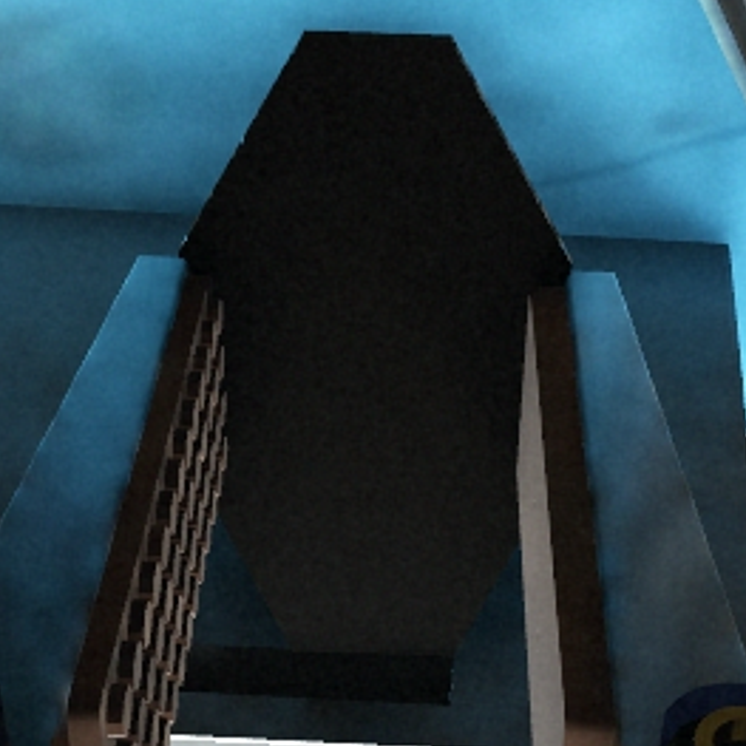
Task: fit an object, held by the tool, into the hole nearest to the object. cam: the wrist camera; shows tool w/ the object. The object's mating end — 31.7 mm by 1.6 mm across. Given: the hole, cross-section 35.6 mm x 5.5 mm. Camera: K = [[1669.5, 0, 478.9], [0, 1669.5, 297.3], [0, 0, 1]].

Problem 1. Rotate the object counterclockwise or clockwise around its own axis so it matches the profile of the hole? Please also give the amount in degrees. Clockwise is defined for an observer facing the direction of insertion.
clockwise, 1°
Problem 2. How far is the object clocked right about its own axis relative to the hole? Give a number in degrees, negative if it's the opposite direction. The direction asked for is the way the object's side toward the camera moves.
1
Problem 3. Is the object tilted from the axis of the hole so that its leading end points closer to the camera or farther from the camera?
closer
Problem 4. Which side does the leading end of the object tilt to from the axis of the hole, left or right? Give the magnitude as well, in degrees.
left, 2°
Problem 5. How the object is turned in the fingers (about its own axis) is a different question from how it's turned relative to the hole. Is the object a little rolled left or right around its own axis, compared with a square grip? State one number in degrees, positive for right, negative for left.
-1
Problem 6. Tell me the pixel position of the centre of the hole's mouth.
(275,672)
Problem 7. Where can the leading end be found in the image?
(373,648)
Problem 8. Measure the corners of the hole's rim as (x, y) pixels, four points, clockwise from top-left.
(104,639), (452,657), (450,705), (94,687)
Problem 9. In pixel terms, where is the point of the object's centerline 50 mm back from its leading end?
(376,192)
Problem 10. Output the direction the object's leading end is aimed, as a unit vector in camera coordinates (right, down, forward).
[-0.04, 0.88, 0.48]
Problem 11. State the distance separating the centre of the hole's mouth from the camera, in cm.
17.4 cm
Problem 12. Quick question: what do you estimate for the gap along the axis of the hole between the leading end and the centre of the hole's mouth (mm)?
4.2 mm
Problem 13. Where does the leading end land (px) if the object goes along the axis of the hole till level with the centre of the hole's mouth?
(373,669)
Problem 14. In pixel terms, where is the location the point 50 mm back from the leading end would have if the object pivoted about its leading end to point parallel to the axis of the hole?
(371,307)
